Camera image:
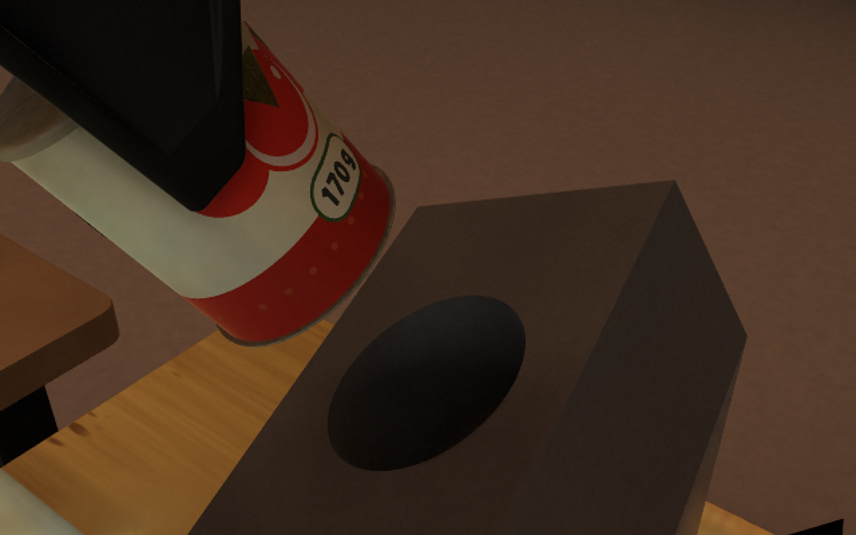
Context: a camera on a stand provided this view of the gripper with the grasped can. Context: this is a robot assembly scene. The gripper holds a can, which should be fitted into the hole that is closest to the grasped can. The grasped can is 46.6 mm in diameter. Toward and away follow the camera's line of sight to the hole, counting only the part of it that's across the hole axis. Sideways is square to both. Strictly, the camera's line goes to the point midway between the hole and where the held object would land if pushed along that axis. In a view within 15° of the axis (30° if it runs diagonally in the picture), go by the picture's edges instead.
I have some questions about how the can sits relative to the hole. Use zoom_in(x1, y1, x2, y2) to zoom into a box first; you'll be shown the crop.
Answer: zoom_in(110, 65, 580, 535)
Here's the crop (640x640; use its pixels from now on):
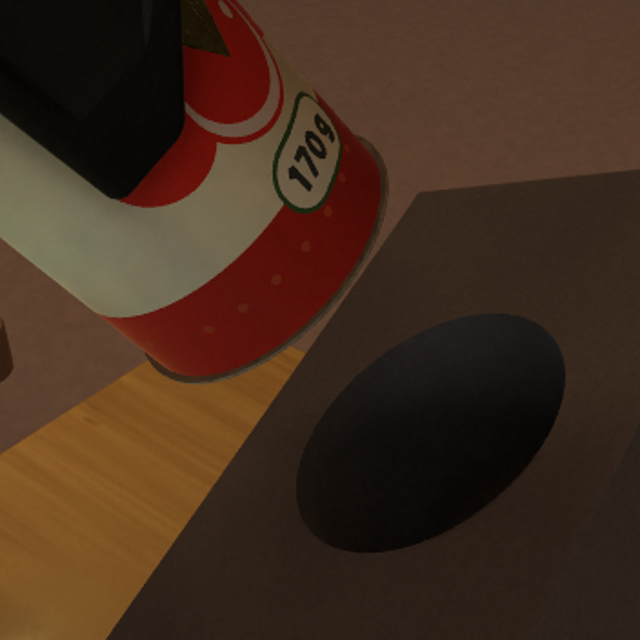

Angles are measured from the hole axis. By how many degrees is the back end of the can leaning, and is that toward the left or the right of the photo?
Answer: 7°, toward the left.

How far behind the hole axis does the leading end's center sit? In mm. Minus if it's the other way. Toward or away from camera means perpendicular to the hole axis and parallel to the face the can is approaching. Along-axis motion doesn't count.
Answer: +13.4

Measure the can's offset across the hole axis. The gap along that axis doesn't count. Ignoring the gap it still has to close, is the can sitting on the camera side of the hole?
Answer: No

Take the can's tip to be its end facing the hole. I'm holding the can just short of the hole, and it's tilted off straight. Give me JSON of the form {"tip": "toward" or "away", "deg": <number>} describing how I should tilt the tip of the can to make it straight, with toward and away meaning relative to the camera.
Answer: {"tip": "toward", "deg": 7}

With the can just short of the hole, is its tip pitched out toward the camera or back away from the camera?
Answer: Back away from the camera

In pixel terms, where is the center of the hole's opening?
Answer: (425, 424)

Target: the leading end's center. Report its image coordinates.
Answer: (260, 251)

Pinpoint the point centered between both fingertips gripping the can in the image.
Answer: (94, 109)

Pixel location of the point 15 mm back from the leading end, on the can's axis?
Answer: (195, 190)

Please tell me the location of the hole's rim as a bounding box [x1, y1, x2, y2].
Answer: [296, 313, 565, 552]

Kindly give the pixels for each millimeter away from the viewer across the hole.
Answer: 3.8

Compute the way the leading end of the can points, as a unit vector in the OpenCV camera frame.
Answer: [0.54, 0.57, 0.62]

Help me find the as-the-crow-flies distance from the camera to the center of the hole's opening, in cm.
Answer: 19.3 cm

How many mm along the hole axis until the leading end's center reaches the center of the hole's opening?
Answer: 34.3 mm

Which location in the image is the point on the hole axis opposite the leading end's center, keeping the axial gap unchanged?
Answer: (306, 266)

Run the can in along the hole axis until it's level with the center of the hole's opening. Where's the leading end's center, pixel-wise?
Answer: (377, 401)
